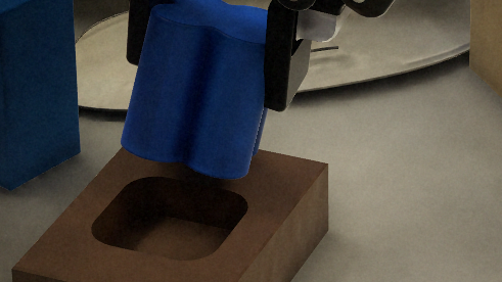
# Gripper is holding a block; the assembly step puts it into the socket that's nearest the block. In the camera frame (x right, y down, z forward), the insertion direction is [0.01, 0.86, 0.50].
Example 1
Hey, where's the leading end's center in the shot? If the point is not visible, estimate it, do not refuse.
(189, 148)
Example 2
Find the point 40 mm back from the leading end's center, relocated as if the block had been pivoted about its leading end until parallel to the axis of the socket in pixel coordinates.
(185, 22)
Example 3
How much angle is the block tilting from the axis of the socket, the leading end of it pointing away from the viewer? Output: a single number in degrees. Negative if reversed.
-11
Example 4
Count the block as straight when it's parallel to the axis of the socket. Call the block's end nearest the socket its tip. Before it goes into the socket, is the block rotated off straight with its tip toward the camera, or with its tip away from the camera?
It's rotated with its tip toward the camera.
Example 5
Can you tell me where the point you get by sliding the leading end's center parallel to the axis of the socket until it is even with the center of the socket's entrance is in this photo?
(190, 182)
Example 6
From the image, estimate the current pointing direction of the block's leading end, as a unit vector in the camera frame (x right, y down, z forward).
[-0.22, 0.92, 0.31]
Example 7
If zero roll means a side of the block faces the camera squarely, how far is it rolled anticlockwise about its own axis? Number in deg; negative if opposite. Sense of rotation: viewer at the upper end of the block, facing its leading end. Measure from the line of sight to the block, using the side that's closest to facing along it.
-6
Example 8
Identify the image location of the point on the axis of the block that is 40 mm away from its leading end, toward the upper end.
(220, 14)
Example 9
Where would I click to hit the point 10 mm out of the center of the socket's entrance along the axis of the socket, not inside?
(169, 186)
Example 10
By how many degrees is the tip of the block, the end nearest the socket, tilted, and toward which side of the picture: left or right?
14° to the left
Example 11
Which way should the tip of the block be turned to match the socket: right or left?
Right
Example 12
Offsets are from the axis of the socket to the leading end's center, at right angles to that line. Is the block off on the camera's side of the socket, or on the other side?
the other side
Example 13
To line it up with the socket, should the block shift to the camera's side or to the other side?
the camera's side
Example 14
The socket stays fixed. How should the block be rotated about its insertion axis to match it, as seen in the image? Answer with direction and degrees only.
clockwise 13 degrees
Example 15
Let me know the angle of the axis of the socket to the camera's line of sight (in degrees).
57°
